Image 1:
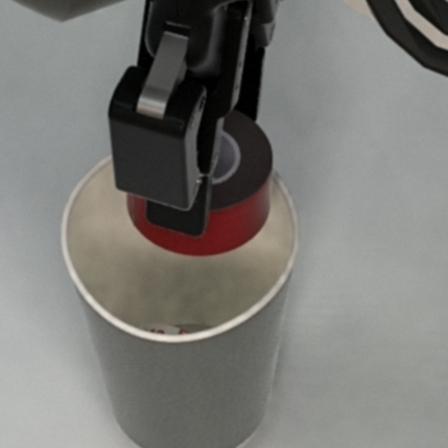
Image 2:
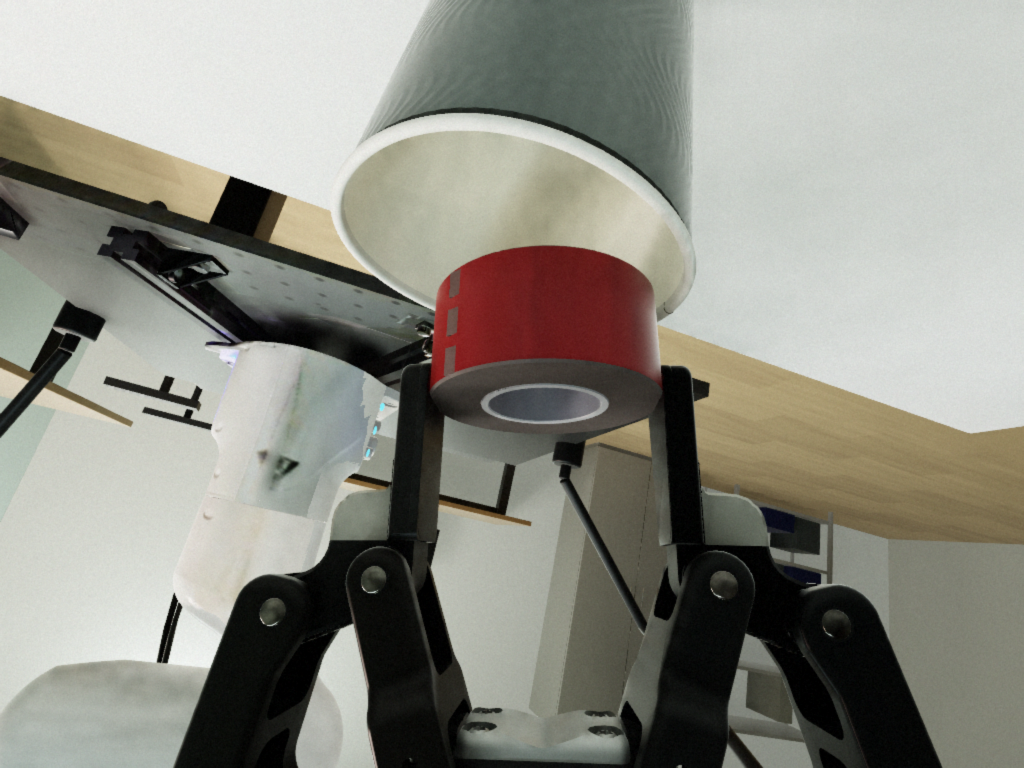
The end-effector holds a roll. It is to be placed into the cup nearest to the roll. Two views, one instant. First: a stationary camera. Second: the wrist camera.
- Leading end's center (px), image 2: (543, 307)
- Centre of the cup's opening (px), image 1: (180, 234)
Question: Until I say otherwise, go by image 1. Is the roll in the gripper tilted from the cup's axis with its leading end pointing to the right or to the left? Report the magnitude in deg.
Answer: 3° left
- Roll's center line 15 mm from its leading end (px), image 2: (543, 363)
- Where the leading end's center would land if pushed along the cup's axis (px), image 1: (198, 213)
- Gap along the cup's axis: 9 mm
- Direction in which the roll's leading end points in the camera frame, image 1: [-0.06, 0.62, 0.78]
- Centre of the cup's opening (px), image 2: (508, 262)
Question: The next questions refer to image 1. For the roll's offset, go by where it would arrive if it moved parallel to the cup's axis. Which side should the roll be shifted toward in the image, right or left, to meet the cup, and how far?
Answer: Left, 7 mm
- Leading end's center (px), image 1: (197, 201)
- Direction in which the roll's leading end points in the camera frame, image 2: [0.02, -0.94, 0.34]
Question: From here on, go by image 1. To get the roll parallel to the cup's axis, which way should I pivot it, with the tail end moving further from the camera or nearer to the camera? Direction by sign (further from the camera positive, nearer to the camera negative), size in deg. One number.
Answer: -10
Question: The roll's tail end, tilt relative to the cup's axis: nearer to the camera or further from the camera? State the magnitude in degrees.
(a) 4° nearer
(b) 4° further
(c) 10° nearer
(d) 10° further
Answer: d
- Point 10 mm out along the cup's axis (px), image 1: (179, 220)
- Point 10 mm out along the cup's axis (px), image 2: (500, 297)
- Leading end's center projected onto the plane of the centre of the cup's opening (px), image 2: (549, 276)
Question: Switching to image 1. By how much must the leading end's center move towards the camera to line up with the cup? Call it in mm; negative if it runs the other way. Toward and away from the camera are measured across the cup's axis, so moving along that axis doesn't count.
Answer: 8
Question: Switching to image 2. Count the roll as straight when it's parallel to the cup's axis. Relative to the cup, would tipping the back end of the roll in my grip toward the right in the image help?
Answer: No
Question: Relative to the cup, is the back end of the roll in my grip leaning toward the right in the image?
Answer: Yes
